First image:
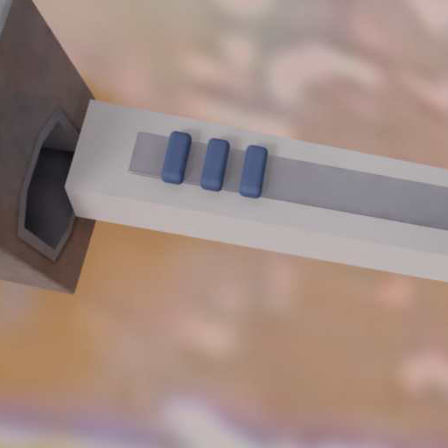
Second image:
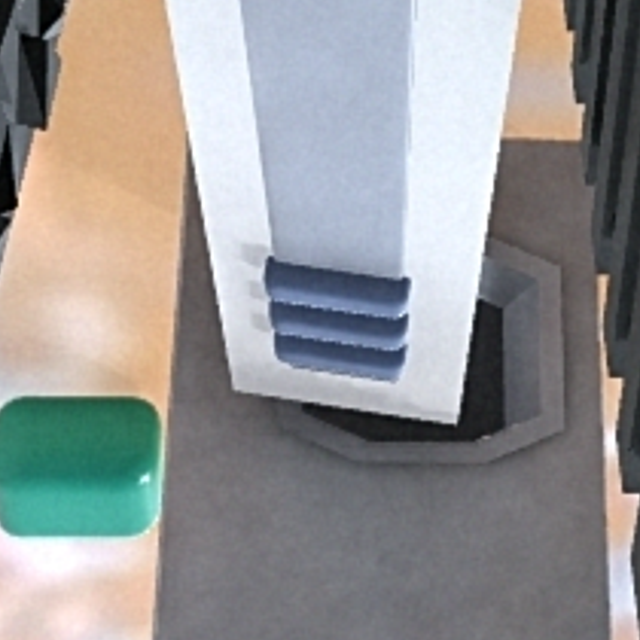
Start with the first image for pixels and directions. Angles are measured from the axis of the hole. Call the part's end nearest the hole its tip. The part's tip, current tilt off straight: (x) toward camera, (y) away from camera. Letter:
x
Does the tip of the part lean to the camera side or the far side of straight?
It leans to the camera side, by 12°.
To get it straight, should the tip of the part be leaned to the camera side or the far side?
Lean it 12° to the far side.
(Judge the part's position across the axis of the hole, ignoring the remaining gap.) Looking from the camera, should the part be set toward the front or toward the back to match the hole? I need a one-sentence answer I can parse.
It should be set toward the front.
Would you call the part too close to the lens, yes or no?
No
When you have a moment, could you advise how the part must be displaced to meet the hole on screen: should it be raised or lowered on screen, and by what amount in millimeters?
Lowered, 6.0 mm
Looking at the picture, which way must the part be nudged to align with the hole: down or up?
Down
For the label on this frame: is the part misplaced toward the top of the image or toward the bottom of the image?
Top
